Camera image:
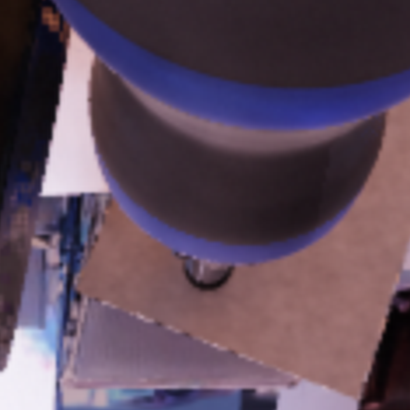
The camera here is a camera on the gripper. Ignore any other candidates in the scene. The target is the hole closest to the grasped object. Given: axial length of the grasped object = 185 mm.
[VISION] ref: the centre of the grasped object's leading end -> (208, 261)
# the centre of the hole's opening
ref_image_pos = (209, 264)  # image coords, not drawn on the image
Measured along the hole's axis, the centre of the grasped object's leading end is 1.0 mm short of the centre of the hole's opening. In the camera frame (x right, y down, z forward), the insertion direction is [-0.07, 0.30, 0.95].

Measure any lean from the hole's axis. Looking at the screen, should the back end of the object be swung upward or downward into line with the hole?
downward

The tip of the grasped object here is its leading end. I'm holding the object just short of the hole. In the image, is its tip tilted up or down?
Down

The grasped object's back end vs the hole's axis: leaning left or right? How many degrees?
1° right

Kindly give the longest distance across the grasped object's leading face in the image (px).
43

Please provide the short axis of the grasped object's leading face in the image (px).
43

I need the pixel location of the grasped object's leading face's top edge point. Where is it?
(208, 240)

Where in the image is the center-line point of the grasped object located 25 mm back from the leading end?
(214, 228)

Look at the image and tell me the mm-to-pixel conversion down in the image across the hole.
5.7

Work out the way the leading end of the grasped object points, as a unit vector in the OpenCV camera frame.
[-0.09, 0.44, 0.89]

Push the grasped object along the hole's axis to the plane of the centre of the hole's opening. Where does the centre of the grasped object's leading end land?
(208, 262)

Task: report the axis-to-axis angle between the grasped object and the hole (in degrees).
9
